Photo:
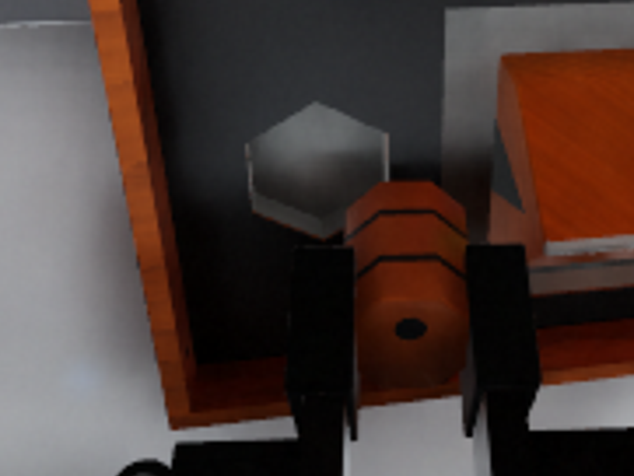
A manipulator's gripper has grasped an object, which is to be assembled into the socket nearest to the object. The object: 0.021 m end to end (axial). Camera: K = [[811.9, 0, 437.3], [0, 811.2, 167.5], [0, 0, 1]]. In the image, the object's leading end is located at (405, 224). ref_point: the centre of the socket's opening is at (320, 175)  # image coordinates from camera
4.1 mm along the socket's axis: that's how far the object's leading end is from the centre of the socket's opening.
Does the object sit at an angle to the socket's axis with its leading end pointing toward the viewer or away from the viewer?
Toward
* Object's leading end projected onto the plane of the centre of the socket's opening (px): (400, 208)
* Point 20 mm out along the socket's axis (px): (330, 263)
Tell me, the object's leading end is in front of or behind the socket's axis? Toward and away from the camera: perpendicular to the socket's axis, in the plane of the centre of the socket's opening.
Behind
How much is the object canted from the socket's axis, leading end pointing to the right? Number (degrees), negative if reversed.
8
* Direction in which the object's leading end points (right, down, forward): [-0.06, -0.59, 0.80]
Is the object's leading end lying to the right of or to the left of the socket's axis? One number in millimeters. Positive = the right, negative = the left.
9.5
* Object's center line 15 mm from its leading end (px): (408, 308)
